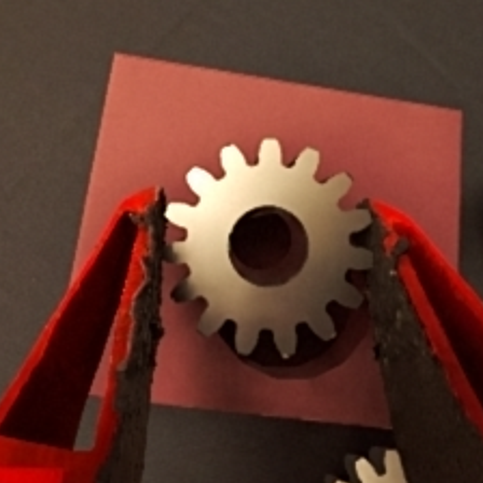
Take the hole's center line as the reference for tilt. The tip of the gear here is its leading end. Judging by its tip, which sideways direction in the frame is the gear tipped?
Right
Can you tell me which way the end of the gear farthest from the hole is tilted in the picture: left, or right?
Left
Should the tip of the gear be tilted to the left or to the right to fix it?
The tip should be tilted to the left.
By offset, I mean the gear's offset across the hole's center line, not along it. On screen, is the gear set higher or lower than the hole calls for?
higher
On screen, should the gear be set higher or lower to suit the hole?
lower
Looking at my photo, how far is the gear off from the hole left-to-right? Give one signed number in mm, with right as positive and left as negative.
-10 mm
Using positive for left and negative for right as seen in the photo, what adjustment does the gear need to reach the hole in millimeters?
-10 mm
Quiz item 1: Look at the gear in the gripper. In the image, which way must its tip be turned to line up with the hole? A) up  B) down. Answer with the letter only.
B
